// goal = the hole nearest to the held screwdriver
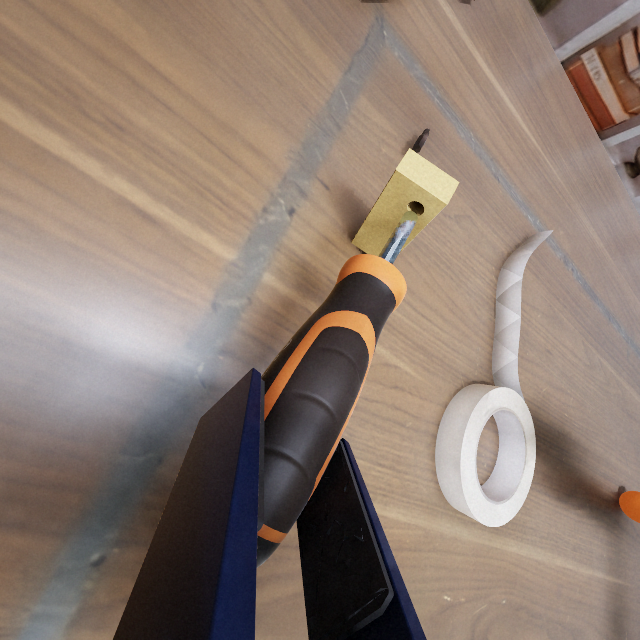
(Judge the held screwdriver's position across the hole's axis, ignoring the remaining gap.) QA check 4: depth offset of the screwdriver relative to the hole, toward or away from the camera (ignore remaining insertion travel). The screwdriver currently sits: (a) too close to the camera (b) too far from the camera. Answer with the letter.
b
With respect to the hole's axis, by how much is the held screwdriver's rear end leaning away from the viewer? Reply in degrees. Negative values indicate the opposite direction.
-7
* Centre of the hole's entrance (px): [415, 208]
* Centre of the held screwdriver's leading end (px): [410, 217]
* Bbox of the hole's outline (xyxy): [407, 201, 424, 215]
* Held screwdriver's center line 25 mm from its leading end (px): [393, 246]
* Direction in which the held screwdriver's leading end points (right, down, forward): [0.49, -0.75, 0.44]
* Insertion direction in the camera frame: [0.50, -0.80, 0.34]
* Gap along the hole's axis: 5 mm
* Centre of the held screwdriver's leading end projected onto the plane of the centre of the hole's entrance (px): [414, 211]
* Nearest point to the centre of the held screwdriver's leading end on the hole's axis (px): [411, 214]
